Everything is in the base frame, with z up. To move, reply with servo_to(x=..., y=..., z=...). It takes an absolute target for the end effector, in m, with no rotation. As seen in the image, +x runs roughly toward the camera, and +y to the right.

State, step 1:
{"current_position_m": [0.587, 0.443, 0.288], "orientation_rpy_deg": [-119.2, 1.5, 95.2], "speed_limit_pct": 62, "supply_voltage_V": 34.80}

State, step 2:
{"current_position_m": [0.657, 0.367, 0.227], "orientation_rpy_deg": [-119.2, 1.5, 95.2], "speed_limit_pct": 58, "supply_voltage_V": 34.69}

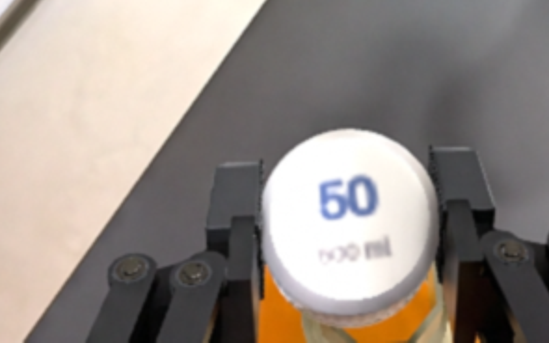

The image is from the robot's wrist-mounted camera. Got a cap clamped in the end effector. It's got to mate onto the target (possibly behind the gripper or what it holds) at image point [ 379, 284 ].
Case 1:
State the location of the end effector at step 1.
[0.587, 0.443, 0.288]
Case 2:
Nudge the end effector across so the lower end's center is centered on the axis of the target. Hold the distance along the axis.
servo_to(x=0.662, y=0.373, z=0.227)
